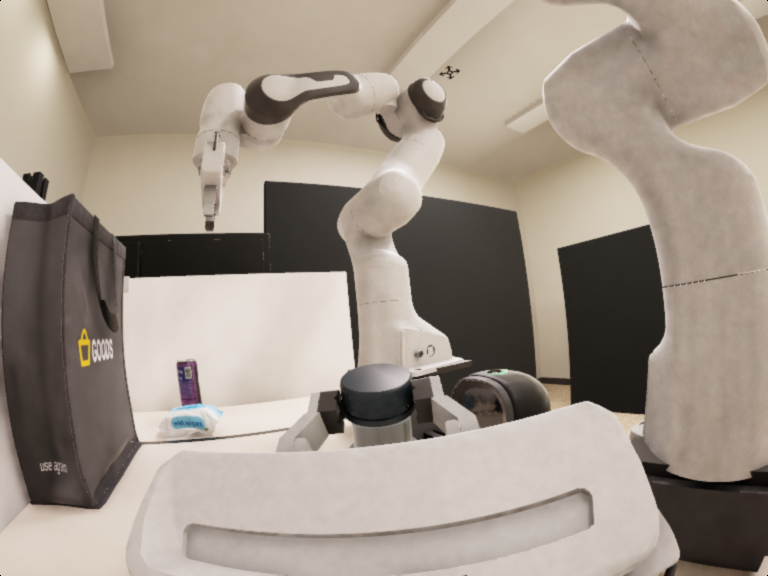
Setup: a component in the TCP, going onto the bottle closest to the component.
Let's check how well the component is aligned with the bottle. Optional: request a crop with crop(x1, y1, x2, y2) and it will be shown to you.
crop(330, 340, 430, 440)
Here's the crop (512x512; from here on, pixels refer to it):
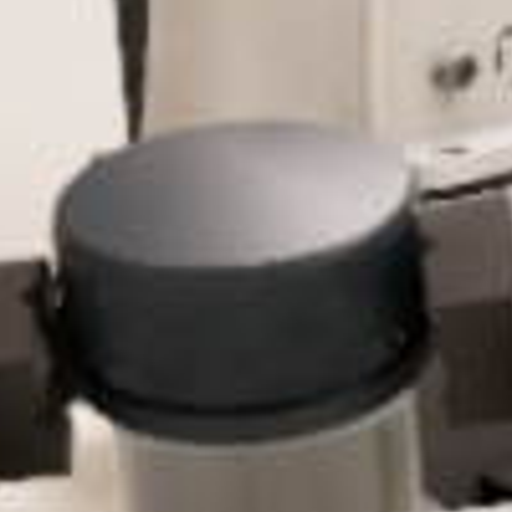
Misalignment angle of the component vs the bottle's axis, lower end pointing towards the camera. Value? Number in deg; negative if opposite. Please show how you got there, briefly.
If it were straight, the component would be seen about 75° from end-on
It's seen about 60° from end-on
Its rear end leans 75 - 60 = 15° nearer to the camera, so its lower end points further from the camera
Answer: -15
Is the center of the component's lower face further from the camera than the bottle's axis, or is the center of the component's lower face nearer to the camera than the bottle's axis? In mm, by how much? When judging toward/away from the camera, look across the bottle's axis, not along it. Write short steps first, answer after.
Lower end at (251, 346), bottle at (260, 402)
Gap along the axis ≈ 6.4 mm
Pushed straight on, it lands at (256, 403)
Its miss has a component of 0.8 px nearer to the camera
Scale that way ≈ 2.63 px/mm
Offset = 0.8 / 2.63 = 0.3 mm
Answer: Nearer, 0.3 mm
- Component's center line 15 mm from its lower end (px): (237, 222)
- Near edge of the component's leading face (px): (261, 444)
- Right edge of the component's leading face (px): (432, 325)
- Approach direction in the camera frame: [0.10, 0.99, -0.10]
